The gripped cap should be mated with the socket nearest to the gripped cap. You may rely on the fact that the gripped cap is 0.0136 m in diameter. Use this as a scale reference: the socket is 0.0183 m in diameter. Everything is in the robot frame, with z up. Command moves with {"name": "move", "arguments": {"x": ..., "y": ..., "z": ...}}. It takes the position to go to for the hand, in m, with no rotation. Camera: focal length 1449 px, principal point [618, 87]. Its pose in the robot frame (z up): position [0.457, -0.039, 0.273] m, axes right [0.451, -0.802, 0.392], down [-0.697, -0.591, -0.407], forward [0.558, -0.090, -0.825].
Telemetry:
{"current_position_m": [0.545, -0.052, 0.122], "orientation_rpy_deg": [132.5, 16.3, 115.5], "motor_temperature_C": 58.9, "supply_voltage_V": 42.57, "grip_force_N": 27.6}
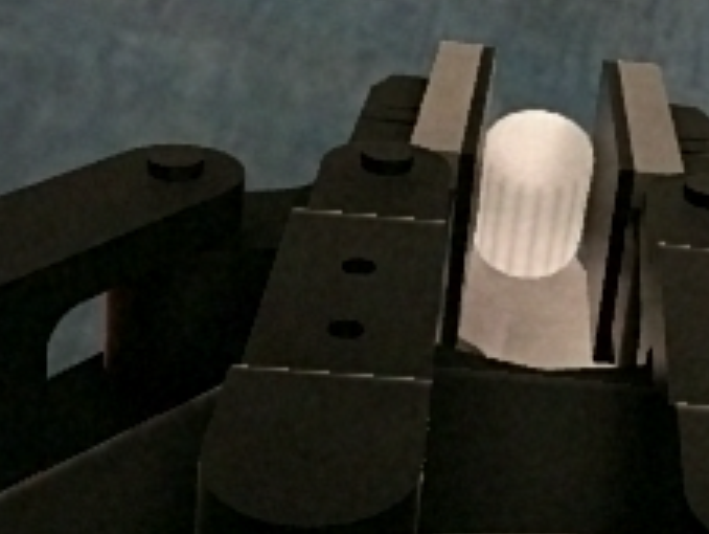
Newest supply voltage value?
42.57 V
